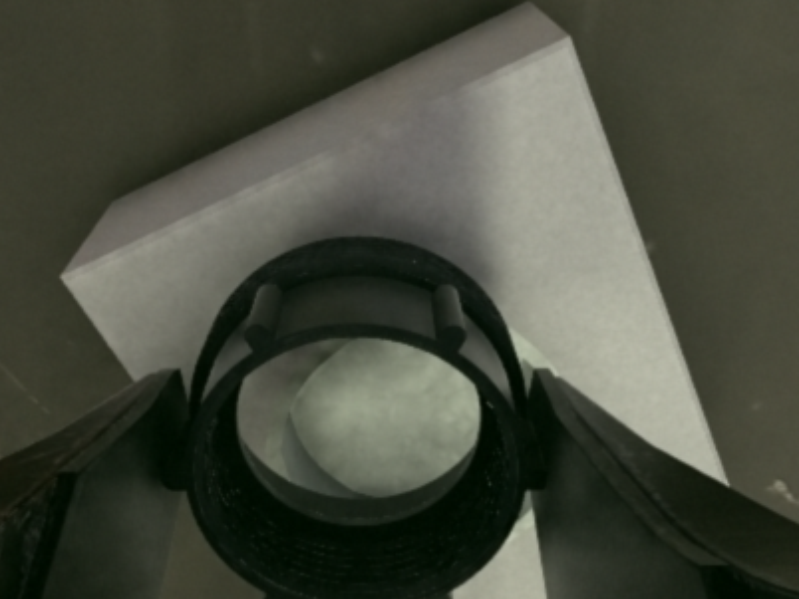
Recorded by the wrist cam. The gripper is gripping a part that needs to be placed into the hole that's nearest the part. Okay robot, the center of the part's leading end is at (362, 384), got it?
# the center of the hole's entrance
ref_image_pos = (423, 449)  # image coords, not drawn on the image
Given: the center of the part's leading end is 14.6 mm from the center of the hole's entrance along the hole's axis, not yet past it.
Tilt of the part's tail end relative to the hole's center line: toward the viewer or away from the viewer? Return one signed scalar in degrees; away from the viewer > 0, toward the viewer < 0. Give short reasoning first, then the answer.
Leading end at (362, 384)
30 mm back along its center line: (359, 474)
If it were straight, that would be at (362, 486)
The difference has a component of 11.4 px toward the viewer
At about 5.35 px/mm, that's 11.4 / 5.35 = 2.1 mm
Its tail end leans asin(2.1 / 30) = 4° that way, so its leading end points away from the viewer
Answer: -4

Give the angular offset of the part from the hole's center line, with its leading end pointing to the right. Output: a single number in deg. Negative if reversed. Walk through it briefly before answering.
Leading end at (362, 384)
30 mm back along its center line: (359, 474)
If it were straight, that would be at (362, 486)
The difference has a component of 2.9 px to the left
At about 6.62 px/mm, that's 2.9 / 6.62 = 0.4 mm
Its tail end leans asin(0.4 / 30) = 1° that way, so its leading end points to the right
Answer: +1

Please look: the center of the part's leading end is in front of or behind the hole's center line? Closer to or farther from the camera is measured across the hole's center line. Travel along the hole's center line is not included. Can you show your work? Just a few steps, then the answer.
Leading end at (362, 384), hole at (423, 449)
Gap along the axis ≈ 14.6 mm
Pushed straight in, it lands at (361, 345)
Its miss has a component of 107.3 px toward the viewer
Scale that way ≈ 4.21 px/mm
Offset = 107.3 / 4.21 = 25.5 mm
Answer: in front
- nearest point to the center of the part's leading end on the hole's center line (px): (427, 492)
